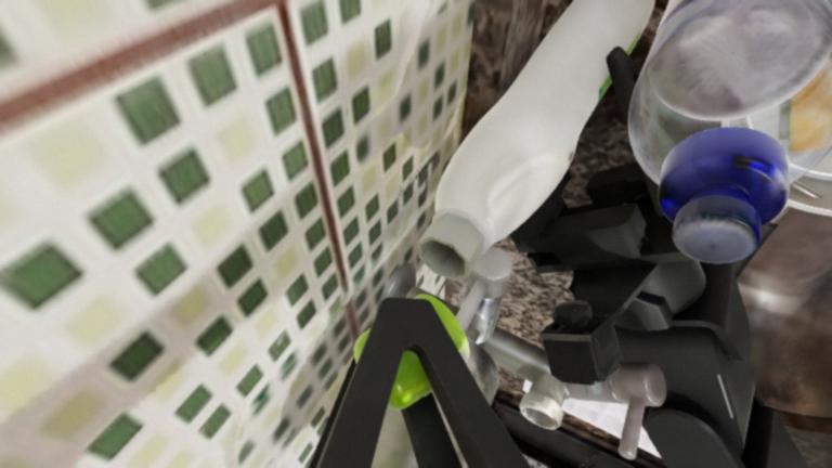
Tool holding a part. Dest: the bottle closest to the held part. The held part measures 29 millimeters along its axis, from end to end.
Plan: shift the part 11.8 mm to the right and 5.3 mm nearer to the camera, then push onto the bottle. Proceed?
No. That move goes the wrong way. Tilt the part's tail end 22° to the right and 2° further from the camera, pivoting on its leading end. Shift the part 11.8 mm to the left and 5.3 mm nearer to the camera. Then guide it straight on.
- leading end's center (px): (441, 328)
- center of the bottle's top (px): (442, 259)
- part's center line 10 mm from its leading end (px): (417, 345)
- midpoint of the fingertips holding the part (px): (394, 316)
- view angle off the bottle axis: 56°
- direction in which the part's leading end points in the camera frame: [0.76, -0.40, 0.51]
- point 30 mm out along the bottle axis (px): (397, 327)
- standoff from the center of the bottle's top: 19.8 mm
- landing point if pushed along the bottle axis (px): (466, 284)
